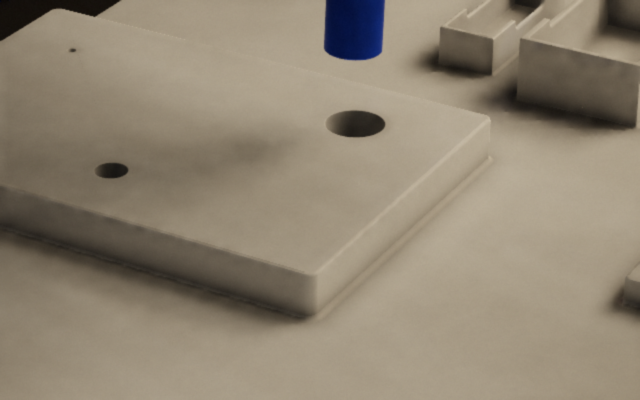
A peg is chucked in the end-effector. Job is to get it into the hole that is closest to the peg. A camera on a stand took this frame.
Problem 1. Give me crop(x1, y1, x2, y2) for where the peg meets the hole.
crop(230, 0, 440, 210)
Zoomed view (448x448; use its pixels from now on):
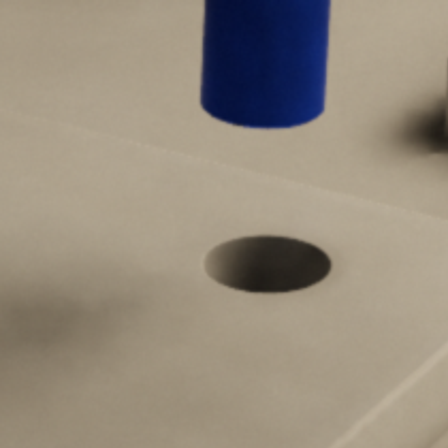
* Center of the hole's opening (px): (266, 263)
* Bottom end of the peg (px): (262, 107)
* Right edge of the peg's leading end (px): (324, 110)
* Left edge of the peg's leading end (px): (199, 104)
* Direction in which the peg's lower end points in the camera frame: [-0.04, 0.91, 0.42]
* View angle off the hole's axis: 63°
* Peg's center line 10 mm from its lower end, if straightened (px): (263, 37)
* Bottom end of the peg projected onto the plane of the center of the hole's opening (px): (259, 271)

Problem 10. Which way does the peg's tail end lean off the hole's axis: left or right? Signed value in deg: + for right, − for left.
2

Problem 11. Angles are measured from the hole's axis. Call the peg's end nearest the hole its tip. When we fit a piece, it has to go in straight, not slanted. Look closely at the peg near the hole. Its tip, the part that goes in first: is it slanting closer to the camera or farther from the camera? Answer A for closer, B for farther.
A

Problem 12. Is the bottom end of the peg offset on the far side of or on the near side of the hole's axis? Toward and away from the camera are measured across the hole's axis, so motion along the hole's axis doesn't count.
Near side

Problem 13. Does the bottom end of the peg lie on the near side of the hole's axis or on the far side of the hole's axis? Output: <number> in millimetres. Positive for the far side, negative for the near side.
-2.4
